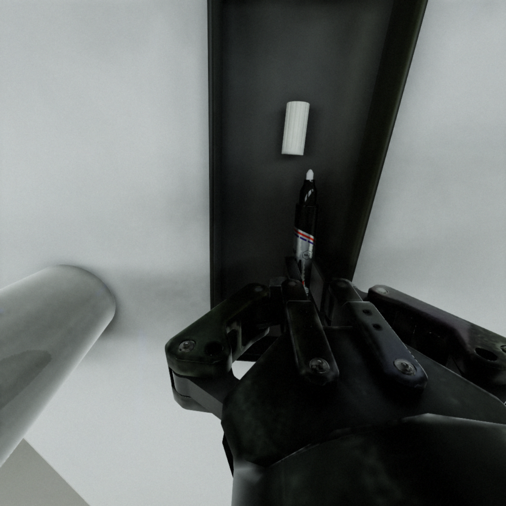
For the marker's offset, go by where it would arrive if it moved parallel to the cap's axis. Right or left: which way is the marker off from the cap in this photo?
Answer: It's off to the right.

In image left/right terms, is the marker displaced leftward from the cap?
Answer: No

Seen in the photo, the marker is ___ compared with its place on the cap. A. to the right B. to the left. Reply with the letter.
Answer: A

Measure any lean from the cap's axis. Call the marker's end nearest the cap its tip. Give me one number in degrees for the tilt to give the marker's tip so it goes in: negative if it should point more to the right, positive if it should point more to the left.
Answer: -4°
